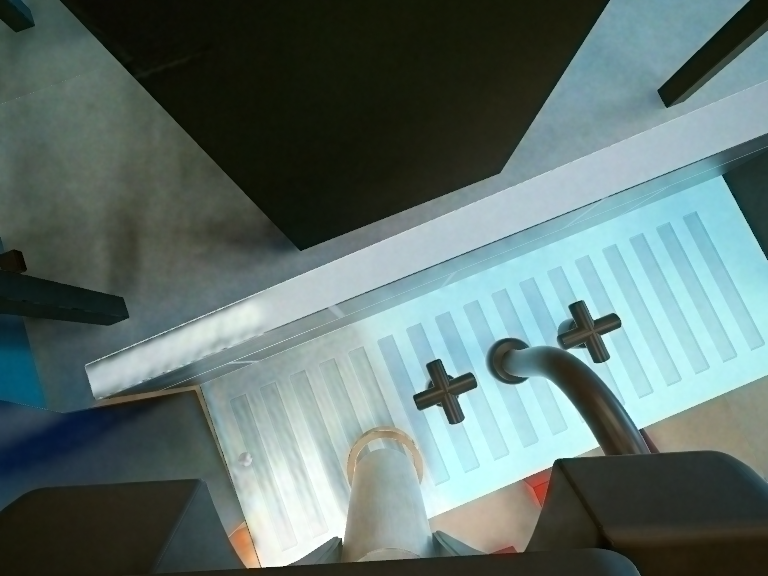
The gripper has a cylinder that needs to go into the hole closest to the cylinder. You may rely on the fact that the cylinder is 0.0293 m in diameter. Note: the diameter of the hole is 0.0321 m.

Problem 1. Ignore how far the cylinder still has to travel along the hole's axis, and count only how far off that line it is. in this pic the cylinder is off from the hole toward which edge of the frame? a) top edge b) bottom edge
a
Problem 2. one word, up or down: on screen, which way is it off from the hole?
up
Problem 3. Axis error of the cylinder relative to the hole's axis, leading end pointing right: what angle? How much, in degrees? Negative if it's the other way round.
-0.7
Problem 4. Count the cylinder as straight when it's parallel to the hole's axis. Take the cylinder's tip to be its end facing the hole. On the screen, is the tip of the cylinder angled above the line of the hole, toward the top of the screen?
Yes
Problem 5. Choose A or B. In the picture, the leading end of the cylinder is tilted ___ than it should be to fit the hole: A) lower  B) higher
B
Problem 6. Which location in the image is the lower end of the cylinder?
(385, 480)
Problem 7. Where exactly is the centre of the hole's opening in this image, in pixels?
(385, 469)
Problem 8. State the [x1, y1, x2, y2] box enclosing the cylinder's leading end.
[352, 447, 417, 513]
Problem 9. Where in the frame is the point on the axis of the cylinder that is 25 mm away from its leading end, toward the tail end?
(386, 504)
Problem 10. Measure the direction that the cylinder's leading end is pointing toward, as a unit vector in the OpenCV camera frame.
[-0.01, 0.05, 1.00]
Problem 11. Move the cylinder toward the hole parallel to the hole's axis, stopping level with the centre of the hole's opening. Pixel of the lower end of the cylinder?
(385, 462)
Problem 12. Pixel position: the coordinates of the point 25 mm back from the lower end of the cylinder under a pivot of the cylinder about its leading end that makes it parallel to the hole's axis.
(385, 497)
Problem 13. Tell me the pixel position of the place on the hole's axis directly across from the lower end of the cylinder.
(385, 489)
